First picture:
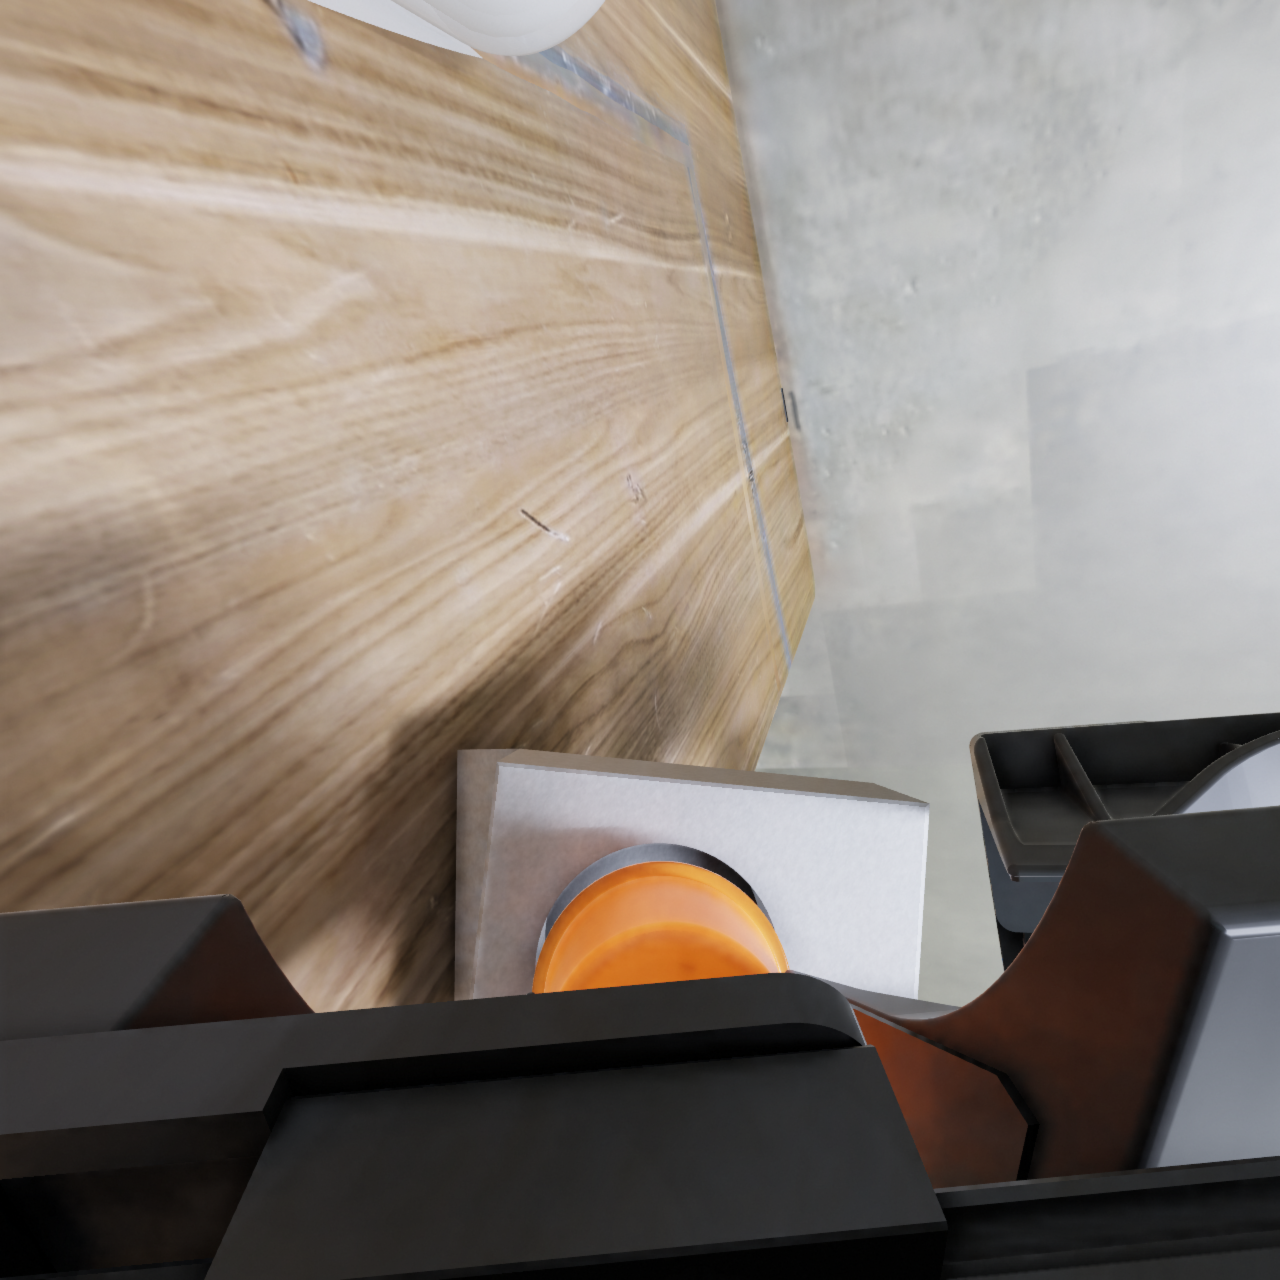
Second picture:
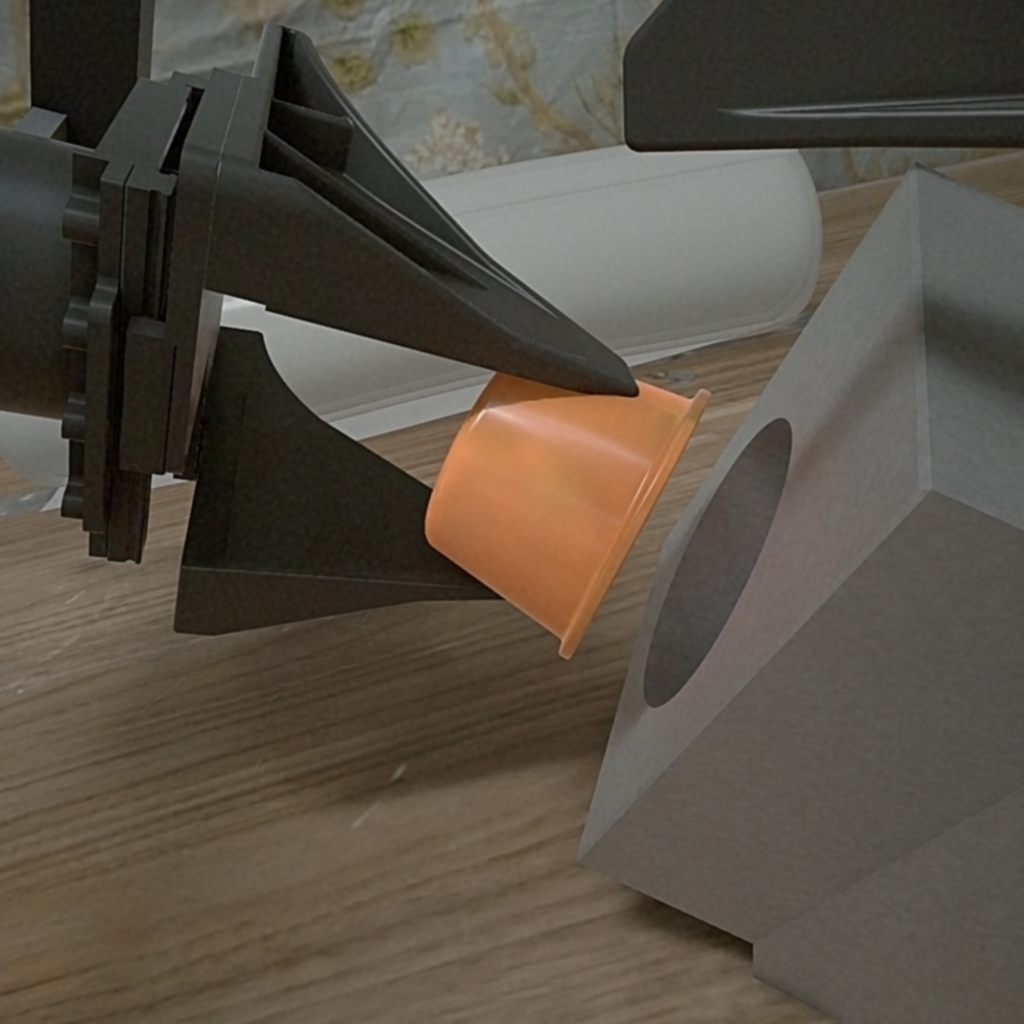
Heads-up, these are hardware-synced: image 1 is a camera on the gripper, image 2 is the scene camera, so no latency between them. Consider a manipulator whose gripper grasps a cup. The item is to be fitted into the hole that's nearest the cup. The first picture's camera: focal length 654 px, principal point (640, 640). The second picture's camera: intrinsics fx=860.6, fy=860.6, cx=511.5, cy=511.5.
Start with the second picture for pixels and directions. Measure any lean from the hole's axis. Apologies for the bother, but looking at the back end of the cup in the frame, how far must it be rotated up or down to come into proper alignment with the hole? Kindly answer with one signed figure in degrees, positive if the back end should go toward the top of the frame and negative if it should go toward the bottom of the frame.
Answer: -4°
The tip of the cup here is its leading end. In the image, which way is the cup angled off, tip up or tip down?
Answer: Tip down
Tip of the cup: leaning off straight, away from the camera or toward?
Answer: Toward
